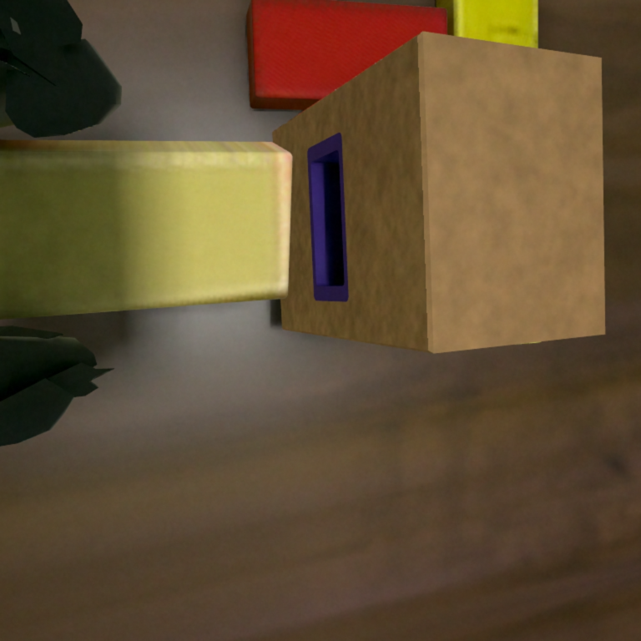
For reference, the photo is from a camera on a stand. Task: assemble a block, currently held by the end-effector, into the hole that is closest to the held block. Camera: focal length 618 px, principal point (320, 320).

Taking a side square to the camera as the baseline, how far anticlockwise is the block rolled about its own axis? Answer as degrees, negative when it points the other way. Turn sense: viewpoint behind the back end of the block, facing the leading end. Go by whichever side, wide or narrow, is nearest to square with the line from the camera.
-15
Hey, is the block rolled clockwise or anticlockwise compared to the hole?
clockwise
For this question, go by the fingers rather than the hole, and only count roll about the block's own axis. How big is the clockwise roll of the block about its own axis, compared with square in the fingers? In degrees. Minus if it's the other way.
+18
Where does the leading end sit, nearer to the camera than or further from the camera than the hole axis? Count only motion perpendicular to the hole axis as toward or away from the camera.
nearer
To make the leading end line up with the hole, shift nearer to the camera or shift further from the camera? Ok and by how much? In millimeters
12.3 mm further
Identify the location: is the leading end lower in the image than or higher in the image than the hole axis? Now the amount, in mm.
0.3 mm higher
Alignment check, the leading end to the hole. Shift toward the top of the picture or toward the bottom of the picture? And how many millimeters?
0.3 mm down
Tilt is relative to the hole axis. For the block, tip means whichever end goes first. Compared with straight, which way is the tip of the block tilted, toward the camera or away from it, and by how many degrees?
Toward the camera, 6°
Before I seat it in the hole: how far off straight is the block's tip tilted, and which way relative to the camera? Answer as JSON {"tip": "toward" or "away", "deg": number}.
{"tip": "toward", "deg": 6}
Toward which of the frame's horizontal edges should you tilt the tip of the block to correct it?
Toward the bottom edge
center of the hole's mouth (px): (326, 221)
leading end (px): (281, 220)
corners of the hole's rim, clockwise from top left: (310, 162), (338, 149), (344, 286), (316, 286)
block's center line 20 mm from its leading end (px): (182, 223)
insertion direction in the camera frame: [0.91, -0.07, 0.42]
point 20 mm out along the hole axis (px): (245, 222)
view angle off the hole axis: 64°
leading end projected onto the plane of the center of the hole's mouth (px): (351, 220)
